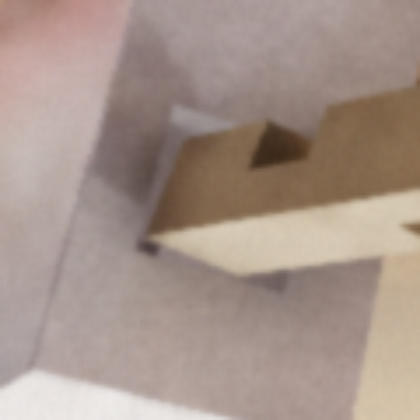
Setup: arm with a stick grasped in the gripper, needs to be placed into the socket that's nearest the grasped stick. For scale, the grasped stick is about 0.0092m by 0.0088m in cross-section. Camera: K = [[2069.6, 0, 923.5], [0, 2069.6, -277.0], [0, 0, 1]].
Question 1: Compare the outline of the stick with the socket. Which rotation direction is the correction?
Counterclockwise
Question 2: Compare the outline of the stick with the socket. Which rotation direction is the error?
Clockwise
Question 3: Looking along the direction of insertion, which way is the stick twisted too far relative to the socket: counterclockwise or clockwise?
clockwise
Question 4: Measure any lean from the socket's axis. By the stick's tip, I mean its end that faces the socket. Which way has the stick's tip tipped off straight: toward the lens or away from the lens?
Away from the lens, by 4°.
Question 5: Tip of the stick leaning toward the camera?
No
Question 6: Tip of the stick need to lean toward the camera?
Yes
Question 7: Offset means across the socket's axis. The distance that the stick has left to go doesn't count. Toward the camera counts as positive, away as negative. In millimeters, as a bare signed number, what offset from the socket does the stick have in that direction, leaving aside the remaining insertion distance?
3.0
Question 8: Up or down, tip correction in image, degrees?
Down 10°
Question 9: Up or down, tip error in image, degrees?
Up 10°
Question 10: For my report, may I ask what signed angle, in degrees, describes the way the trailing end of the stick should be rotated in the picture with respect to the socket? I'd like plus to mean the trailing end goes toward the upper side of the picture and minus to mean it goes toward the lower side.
+10°
